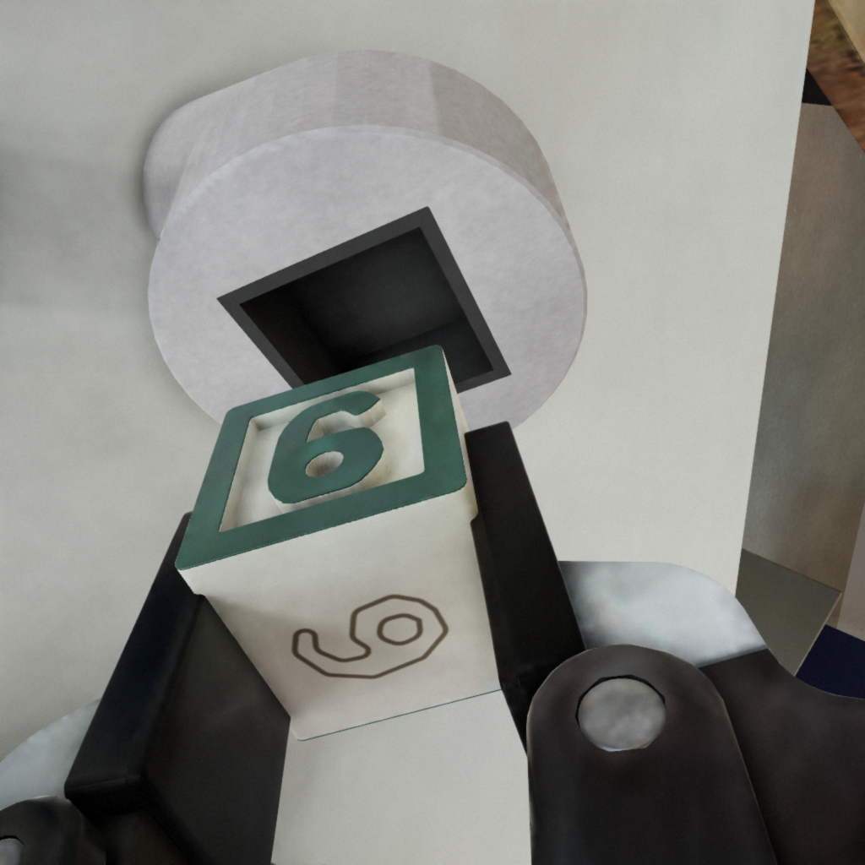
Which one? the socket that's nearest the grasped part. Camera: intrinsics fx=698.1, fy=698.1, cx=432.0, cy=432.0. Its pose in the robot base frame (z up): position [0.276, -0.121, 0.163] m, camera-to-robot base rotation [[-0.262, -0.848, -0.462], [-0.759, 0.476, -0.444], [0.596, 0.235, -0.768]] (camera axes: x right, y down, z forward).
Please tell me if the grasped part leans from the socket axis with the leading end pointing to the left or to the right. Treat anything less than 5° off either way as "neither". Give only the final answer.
neither
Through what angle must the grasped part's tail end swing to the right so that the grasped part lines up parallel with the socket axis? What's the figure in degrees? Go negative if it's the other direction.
-0.3
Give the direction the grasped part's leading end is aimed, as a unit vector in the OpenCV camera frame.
[-0.08, -0.55, 0.83]
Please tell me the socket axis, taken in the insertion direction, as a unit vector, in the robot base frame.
[0.34, -0.60, -0.72]
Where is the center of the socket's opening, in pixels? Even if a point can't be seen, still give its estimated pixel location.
[373, 339]
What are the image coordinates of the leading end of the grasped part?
[370, 464]
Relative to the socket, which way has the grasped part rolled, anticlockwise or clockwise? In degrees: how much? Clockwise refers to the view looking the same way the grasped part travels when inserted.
Clockwise, 8.1°
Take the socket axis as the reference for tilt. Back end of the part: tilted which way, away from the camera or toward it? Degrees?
Toward the camera, 15.0°
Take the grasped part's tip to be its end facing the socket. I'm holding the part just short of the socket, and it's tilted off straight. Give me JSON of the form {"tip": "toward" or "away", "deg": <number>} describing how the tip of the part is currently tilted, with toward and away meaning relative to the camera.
{"tip": "away", "deg": 15.0}
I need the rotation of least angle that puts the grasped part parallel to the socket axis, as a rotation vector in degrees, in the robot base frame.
[-5, -12, 8]
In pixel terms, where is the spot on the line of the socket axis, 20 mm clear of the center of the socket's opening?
[374, 422]
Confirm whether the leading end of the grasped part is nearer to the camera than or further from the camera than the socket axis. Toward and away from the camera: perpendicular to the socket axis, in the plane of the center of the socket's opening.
Nearer
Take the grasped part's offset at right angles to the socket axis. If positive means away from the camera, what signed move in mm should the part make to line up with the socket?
+4 mm
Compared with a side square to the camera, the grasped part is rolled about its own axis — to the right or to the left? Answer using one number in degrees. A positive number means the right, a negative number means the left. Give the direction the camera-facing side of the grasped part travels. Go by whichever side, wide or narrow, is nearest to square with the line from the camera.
-19.1
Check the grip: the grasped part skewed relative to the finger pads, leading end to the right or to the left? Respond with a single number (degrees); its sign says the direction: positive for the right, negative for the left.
0.3
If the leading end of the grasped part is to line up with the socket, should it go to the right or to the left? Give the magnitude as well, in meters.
Right, 0.001 m
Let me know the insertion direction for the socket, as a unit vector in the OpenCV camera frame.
[-0.06, -0.74, 0.67]
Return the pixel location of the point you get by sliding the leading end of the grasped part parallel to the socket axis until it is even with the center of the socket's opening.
[370, 319]
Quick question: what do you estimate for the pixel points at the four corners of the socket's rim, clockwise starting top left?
[237, 304], [419, 226], [494, 370], [338, 425]
